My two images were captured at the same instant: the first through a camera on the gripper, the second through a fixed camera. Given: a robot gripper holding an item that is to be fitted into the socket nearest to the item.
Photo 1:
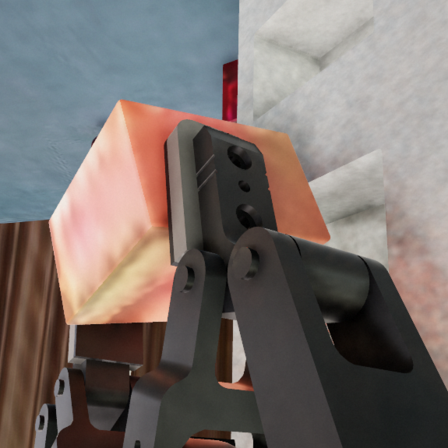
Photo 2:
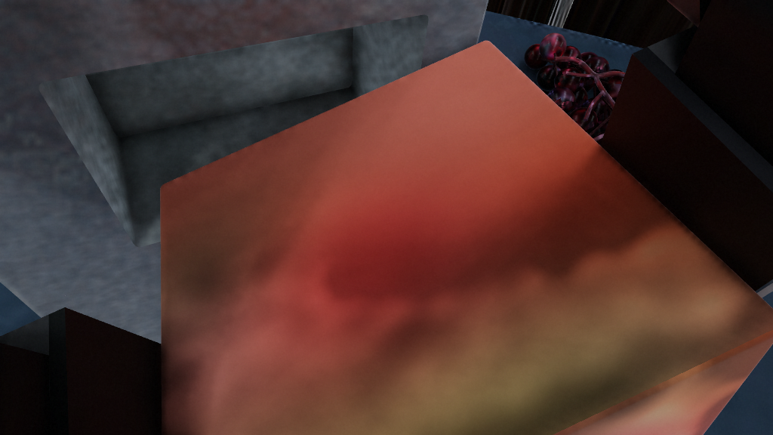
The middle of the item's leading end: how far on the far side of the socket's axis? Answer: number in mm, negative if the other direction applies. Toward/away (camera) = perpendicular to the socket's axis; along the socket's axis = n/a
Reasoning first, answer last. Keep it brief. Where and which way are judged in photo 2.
Photo 2: leading end at [358, 184], socket at [272, 139]
Photo 1: leading end at [250, 234], socket at [307, 243]
Let g be the gap along the axis, d the offset away from photo 2's camera, and s the offset to the right in photo 2
s ≈ 10.8 mm
In photo 2 it looks 13.4 mm out along the axis: 0.7 g + 0.72 d - 0.06 s = 13.4
In photo 1 it looks 0.4 mm across the axis (down is positive): -0.81 d + 0.58 s = 0.4
Solving: g = 12.6 mm, d = 7.2 mm
Answer: +7.2
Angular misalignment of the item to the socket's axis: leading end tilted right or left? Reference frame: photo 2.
right
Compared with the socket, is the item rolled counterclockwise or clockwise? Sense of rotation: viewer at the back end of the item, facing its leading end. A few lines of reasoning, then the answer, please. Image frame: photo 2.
Across its leading end, its midline runs from [217, 247] to [497, 122]
Matched to the socket, that would run from [198, 216] to [495, 157]
So it's rolled about 17° counterclockwise
Answer: counterclockwise
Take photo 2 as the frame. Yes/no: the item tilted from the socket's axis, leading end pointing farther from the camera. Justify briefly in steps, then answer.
If it were straight, the item would be seen about 53° from end-on
It's seen about 42° from end-on
Its back end leans 53 - 42 = 11° closer to the camera, so its leading end points farther from the camera
Answer: yes
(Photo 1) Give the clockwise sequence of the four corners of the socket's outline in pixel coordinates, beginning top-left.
[252, 209], [381, 147], [390, 295], [251, 317]
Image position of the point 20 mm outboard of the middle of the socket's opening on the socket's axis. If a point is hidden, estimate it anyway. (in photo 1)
[253, 233]
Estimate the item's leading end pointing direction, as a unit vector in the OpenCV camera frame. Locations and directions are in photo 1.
[0.85, 0.02, 0.52]
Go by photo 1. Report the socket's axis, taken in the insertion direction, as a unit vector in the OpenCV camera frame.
[0.91, 0.15, 0.39]
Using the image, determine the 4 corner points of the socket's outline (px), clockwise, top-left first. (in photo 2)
[34, 83], [429, 13], [404, 171], [136, 248]
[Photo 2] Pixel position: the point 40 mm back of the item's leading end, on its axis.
[441, 371]
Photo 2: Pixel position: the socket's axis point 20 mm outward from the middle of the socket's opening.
[306, 218]
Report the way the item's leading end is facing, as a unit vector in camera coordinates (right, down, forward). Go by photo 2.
[-0.31, -0.66, 0.68]
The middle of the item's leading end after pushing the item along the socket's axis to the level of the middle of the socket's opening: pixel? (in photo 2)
[334, 139]
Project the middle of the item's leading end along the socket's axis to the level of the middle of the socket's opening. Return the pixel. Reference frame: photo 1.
[282, 240]
